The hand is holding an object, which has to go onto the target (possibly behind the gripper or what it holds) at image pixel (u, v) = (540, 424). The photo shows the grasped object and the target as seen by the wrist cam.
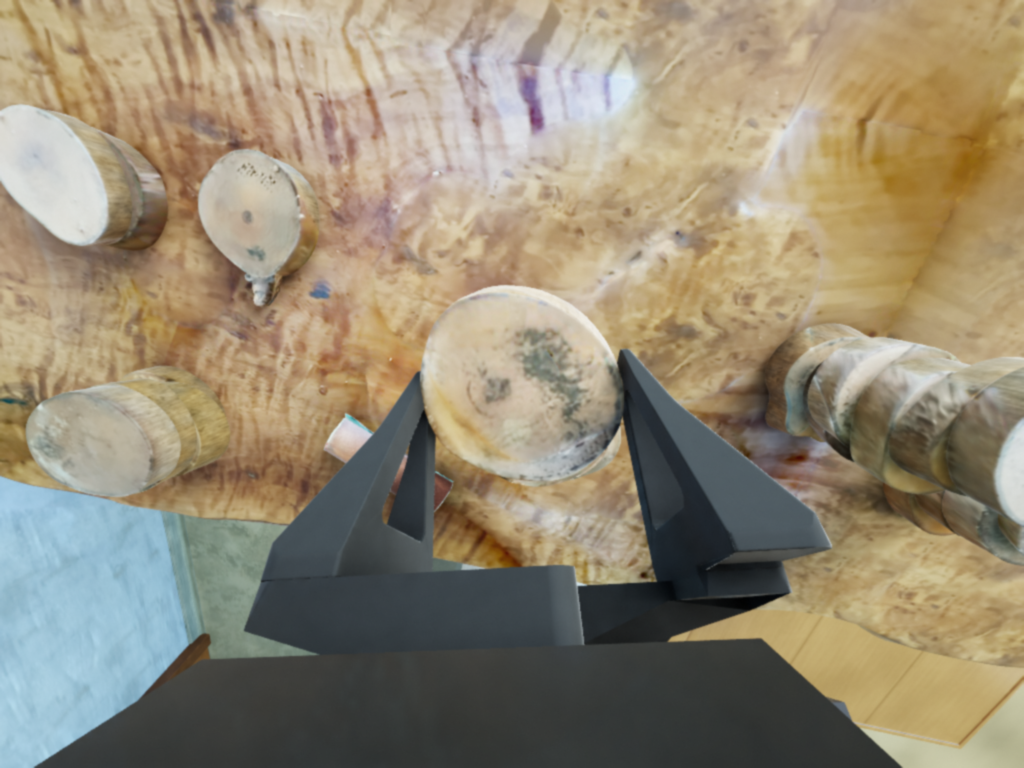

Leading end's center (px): (526,374)
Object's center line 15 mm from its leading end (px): (526,386)
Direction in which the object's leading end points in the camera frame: [0.03, -0.35, 0.94]
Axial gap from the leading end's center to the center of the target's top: 0.0183 m
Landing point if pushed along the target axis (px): (526,363)

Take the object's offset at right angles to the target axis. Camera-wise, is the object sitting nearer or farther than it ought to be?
nearer

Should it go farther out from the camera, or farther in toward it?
Farther out from the camera, 31.5 mm.

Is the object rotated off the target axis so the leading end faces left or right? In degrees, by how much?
Left, 0.7°

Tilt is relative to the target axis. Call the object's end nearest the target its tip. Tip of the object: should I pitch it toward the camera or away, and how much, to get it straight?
Away, 3.0°

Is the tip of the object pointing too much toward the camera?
Yes
